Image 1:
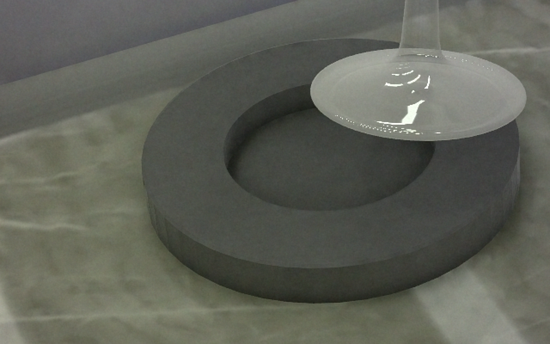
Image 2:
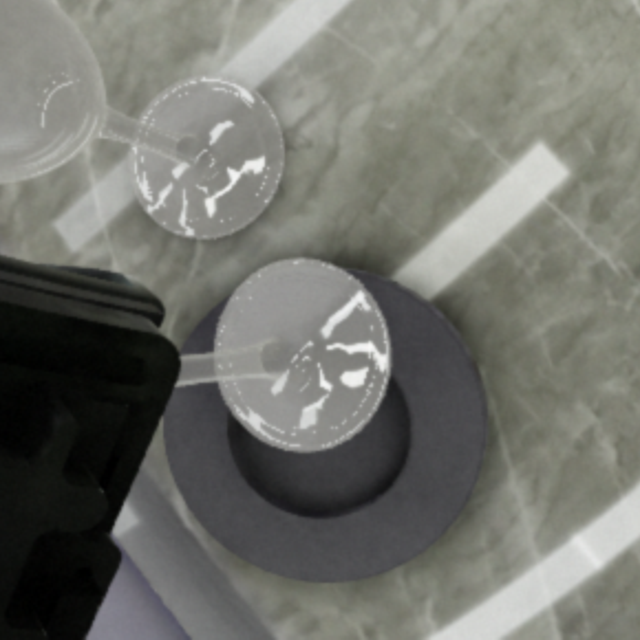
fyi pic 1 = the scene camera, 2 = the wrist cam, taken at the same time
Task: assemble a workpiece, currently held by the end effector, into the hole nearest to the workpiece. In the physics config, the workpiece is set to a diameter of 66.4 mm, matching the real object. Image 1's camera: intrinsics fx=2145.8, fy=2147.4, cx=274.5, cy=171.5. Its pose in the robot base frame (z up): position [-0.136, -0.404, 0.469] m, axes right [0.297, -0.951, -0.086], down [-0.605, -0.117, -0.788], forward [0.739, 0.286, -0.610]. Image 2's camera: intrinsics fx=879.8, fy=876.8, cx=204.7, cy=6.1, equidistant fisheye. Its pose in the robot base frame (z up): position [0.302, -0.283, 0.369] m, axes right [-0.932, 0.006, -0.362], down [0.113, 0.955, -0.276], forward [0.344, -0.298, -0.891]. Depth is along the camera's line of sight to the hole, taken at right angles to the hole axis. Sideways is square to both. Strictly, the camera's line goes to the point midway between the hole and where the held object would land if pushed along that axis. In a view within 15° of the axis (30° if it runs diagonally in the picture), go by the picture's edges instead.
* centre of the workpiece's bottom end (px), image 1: (417, 96)
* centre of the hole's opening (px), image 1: (329, 143)
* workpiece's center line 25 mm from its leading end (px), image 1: (421, 21)
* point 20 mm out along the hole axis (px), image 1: (324, 92)
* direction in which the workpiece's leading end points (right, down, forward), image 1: [-0.01, 0.90, 0.44]
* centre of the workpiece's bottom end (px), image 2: (300, 355)
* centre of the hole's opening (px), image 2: (316, 430)
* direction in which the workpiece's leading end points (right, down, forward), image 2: [0.56, 0.27, 0.78]
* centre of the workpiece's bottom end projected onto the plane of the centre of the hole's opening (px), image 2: (316, 349)
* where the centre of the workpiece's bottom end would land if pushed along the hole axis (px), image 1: (421, 155)

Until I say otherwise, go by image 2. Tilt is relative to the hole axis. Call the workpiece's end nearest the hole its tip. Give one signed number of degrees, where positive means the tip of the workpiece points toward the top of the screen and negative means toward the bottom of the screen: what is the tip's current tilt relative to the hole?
-8

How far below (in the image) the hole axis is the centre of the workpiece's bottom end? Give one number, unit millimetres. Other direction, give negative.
-26

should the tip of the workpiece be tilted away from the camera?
yes
